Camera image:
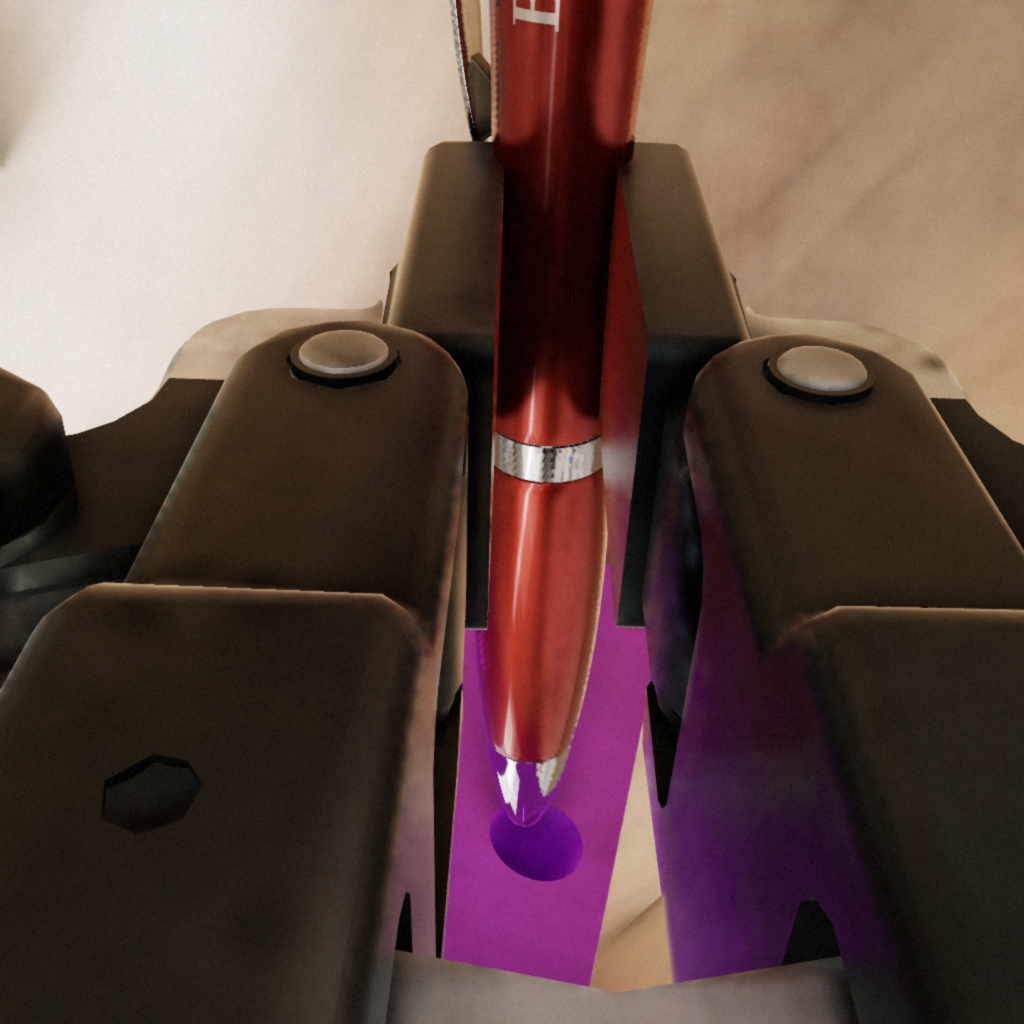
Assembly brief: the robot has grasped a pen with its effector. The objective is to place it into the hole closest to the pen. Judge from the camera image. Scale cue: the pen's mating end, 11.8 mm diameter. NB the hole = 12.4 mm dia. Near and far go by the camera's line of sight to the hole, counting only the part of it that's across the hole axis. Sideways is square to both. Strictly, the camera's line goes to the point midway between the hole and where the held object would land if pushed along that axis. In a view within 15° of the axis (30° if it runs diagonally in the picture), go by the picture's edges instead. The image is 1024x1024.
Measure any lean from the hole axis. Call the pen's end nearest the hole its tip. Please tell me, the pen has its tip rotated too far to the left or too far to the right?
Too far to the right.

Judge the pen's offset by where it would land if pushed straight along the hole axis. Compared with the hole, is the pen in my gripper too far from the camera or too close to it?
It's too close to the camera.

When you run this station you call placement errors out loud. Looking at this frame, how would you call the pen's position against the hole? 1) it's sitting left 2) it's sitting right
1

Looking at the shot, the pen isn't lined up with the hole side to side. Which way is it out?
Left

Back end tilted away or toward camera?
toward

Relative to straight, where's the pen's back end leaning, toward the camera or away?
It's leaning toward the camera.

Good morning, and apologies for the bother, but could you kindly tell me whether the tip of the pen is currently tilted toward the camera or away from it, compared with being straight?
Away
